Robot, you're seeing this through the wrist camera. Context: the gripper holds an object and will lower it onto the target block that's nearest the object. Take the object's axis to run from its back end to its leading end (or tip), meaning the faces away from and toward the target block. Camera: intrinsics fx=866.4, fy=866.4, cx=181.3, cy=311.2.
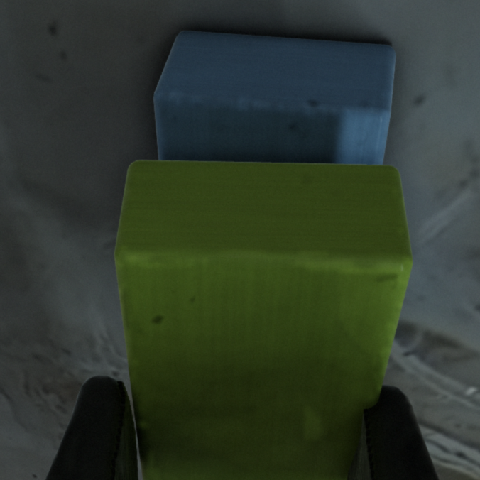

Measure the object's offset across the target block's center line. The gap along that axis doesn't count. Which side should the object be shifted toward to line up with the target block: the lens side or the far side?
the far side

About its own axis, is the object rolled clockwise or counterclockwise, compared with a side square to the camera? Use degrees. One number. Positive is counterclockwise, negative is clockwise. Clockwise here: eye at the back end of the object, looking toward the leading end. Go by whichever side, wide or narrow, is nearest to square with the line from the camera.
-1

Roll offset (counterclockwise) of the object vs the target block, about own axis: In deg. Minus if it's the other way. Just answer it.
-1

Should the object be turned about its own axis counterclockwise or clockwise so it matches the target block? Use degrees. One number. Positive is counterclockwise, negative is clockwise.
+1

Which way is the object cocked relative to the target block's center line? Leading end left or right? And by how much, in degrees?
Left, 8 deg
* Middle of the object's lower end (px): [253, 327]
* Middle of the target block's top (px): [262, 276]
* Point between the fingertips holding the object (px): [251, 401]
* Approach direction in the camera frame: [0.21, -0.74, 0.64]
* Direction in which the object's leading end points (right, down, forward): [0.06, -0.76, 0.64]
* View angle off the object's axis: 51 deg
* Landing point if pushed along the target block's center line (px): [266, 263]
